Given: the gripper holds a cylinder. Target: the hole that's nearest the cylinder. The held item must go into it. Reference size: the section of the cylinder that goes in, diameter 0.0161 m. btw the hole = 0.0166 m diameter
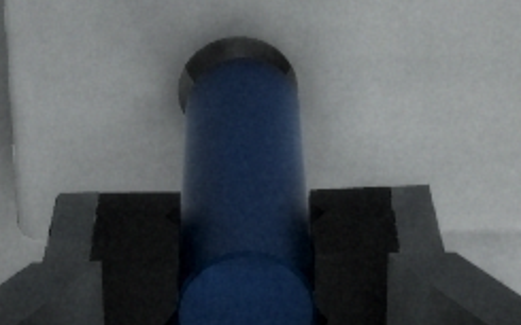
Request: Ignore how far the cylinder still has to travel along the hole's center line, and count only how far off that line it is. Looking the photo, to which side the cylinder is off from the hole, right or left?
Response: Right
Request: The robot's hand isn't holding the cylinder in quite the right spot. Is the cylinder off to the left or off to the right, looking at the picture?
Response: It's off to the right.
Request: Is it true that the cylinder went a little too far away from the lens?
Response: Yes
